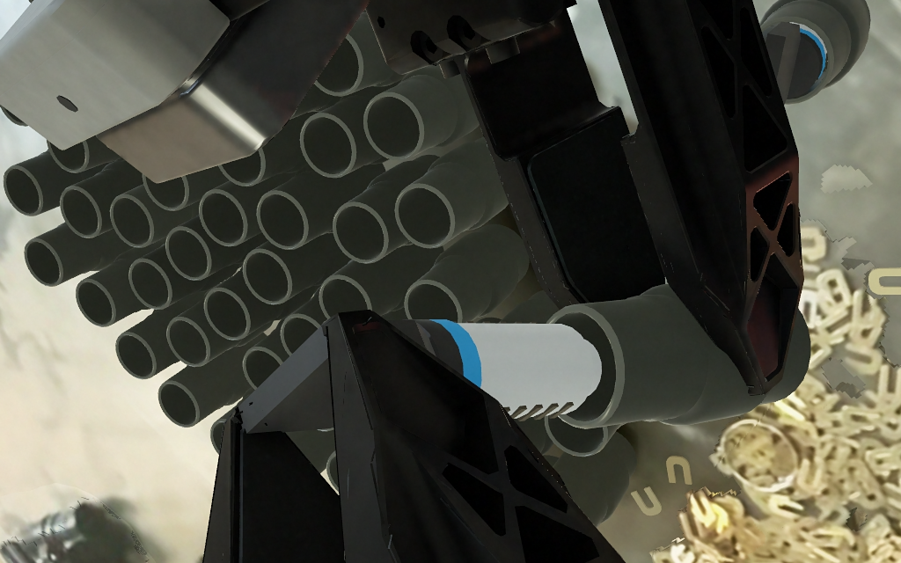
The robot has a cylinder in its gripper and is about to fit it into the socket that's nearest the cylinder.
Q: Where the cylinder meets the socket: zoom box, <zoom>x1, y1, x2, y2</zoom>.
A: <zoom>390, 170, 710, 490</zoom>
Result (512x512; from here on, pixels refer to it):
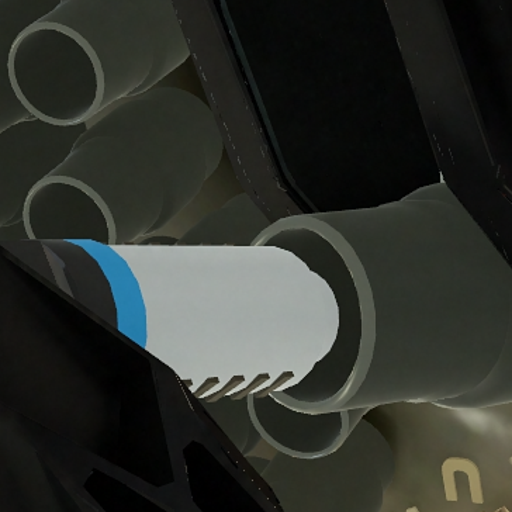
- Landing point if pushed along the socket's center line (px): (314, 315)
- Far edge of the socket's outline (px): (240, 323)
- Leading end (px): (300, 317)

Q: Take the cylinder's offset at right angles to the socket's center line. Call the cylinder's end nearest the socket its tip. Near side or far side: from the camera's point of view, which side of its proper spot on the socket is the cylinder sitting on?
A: Near side

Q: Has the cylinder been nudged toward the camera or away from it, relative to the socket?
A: Toward it
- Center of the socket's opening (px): (296, 315)
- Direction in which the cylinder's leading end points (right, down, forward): [0.72, 0.03, 0.69]
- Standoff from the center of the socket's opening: 2.0 mm

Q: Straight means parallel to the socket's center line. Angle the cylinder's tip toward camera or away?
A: toward

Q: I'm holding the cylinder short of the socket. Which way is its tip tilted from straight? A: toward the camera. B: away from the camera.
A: B
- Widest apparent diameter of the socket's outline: 176 px
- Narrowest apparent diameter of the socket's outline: 118 px

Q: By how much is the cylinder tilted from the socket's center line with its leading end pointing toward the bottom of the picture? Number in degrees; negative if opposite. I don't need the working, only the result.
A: 3

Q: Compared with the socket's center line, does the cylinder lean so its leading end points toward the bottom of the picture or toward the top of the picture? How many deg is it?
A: Down, 3°
